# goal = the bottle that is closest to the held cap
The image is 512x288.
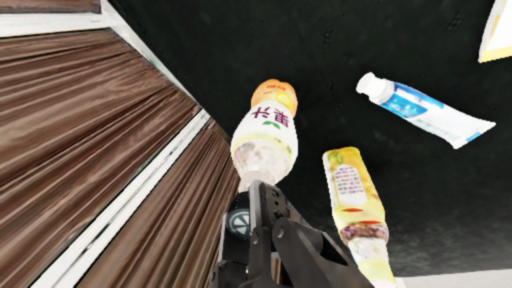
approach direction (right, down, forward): [0.17, -0.57, 0.80]
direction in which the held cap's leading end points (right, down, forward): [0.14, -0.45, 0.88]
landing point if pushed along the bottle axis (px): [254, 196]
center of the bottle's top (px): [254, 194]

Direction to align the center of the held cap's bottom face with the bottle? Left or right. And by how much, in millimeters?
0.4 mm left

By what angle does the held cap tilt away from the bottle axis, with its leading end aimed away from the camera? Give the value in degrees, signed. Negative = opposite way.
8.4

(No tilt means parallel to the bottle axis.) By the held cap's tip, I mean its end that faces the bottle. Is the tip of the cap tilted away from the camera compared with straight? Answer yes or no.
yes
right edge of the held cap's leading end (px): [272, 212]
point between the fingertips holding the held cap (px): [250, 208]

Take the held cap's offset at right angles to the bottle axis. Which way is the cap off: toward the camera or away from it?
Away from the camera, 2.5 mm.

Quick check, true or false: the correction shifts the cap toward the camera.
True
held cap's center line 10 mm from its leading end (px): [249, 218]
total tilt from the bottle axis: 8.5°
